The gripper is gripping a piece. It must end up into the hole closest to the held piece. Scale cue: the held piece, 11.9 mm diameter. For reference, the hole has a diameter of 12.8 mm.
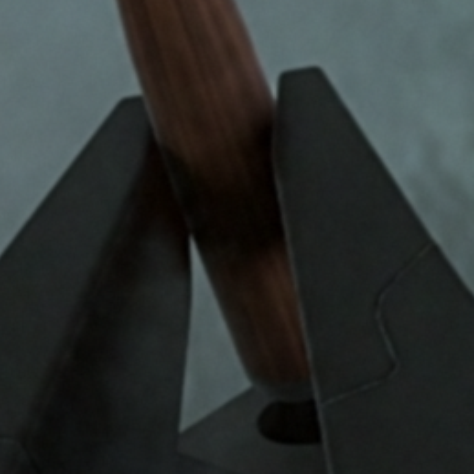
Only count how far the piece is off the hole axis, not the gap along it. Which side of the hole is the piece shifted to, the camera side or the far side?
The far side, 1.6 mm.
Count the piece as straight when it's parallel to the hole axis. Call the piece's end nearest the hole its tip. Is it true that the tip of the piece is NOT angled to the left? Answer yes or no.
yes
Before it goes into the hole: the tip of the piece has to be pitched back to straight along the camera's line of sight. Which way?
Toward the lens
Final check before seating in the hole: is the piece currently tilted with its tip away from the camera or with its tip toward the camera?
It is tilted with its tip 31.5° away from the camera.
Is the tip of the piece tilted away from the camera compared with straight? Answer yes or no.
yes
